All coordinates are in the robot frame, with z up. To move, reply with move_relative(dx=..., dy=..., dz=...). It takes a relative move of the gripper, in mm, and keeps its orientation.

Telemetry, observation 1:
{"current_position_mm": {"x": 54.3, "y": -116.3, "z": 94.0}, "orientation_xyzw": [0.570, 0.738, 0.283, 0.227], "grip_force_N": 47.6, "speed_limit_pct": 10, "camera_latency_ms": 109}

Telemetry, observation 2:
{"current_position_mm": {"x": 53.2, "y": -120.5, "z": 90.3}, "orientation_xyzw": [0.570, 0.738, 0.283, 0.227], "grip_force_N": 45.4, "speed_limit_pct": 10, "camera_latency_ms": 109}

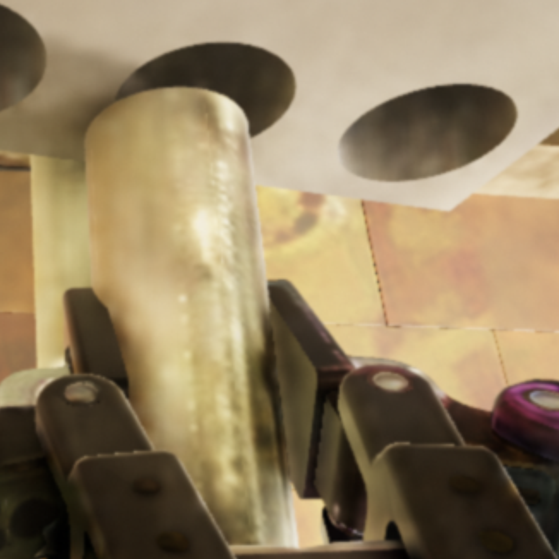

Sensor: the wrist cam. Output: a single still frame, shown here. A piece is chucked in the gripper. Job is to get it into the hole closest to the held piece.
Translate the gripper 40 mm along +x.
move_relative(dx=40.0, dy=0.0, dz=0.0)
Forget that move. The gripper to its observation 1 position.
move_relative(dx=1.1, dy=4.2, dz=3.7)
